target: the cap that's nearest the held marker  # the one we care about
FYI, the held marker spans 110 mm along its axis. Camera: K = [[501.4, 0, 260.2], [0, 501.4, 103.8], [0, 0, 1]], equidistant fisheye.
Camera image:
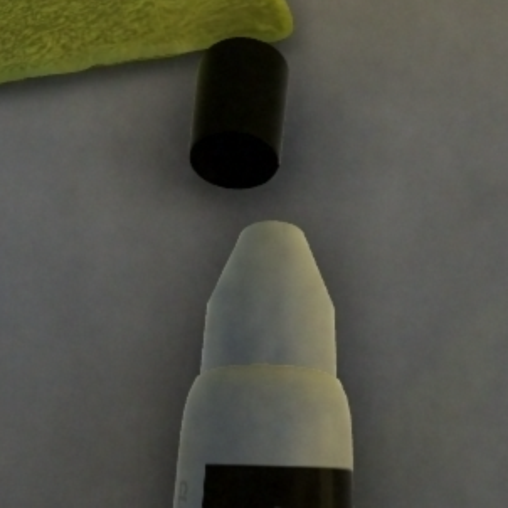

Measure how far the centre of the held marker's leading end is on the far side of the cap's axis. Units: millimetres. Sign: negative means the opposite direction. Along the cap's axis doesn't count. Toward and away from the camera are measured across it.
-9.8
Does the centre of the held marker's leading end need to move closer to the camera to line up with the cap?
no
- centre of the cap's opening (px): [233, 160]
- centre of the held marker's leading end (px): [272, 238]
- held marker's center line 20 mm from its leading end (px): [267, 395]
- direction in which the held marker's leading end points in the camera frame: [0.04, -0.68, 0.73]
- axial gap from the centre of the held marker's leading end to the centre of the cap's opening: 20.5 mm
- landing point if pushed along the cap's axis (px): [276, 122]
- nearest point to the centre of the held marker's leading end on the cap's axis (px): [222, 271]
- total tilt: 1°
